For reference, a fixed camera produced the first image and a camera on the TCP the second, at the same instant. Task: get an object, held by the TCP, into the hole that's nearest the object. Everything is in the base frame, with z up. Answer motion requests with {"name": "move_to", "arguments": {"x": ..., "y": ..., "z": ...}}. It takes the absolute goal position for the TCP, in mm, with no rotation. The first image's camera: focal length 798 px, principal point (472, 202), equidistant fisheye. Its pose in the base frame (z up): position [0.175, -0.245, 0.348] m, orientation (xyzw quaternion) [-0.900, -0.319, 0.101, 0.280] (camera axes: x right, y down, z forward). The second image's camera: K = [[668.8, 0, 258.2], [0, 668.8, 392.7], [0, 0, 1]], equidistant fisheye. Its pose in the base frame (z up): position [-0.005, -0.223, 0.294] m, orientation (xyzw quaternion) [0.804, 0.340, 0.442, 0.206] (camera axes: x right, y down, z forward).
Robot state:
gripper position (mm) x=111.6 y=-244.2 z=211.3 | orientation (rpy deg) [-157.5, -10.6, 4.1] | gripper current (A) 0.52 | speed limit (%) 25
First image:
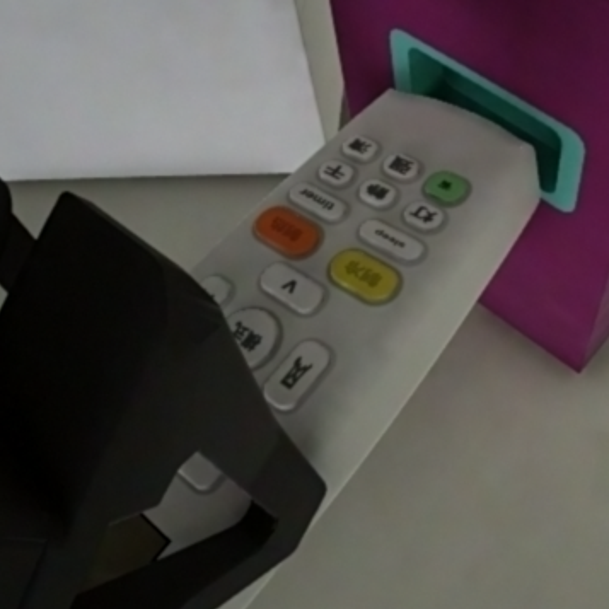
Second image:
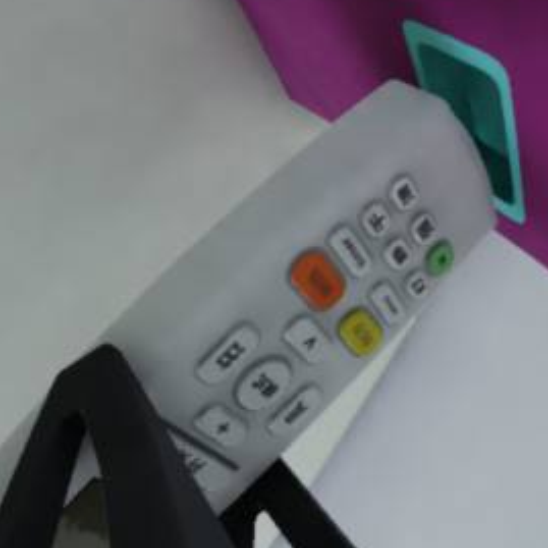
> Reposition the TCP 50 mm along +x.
{"name": "move_to", "arguments": {"x": 161.6, "y": -244.2, "z": 211.3}}

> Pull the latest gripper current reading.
0.52 A

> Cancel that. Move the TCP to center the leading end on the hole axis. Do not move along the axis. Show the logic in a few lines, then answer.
Now at x=111.6 y=-244.2 z=211.3
Move by x=-1.1 y=0.0 z=-0.1
x: 111.6 - 1.1 = 110.5
y: -244.2 + 0.0 = -244.2
z: 211.3 - 0.1 = 211.2
=> {"name": "move_to", "arguments": {"x": 110.5, "y": -244.2, "z": 211.2}}
